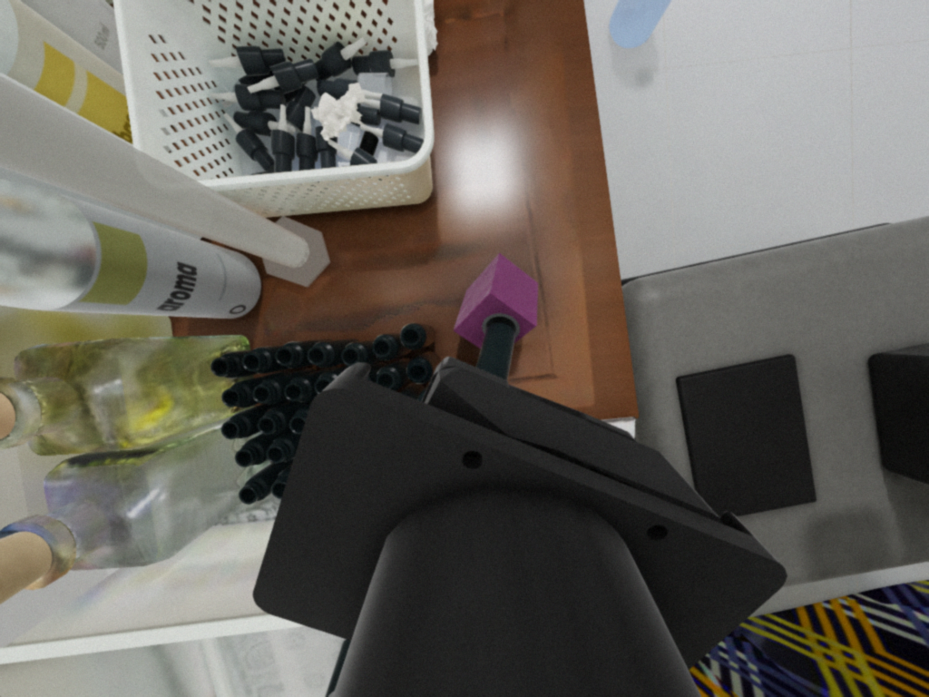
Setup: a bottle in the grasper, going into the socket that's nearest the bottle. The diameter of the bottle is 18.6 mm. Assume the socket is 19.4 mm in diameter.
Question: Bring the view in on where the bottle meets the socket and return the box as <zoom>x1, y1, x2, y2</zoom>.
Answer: <zoom>460, 280, 560, 380</zoom>
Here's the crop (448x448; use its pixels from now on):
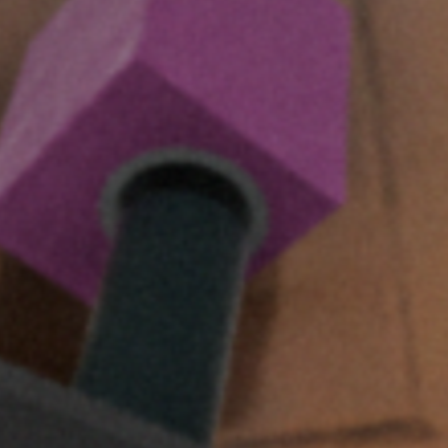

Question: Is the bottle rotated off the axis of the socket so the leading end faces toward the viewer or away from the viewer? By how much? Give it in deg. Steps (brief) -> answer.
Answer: Leading end at (182,236)
30 mm back along its center line: (145,400)
If it were straight, that would be at (157,392)
The difference has a component of 10.9 px away from the viewer
At about 5.45 px/mm, that's 10.9 / 5.45 = 2.0 mm
Its rear end leans asin(2.0 / 30) = 4° that way, so its leading end points toward the viewer
So: Toward, 4°
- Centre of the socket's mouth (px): (182,216)
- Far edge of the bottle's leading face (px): (174,282)
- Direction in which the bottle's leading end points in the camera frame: [0.23, -0.72, 0.66]
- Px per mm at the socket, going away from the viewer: 5.4
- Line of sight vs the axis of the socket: 40°
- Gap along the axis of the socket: 5.1 mm
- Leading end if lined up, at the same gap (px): (179,239)
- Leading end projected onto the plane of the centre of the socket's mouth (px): (186,213)
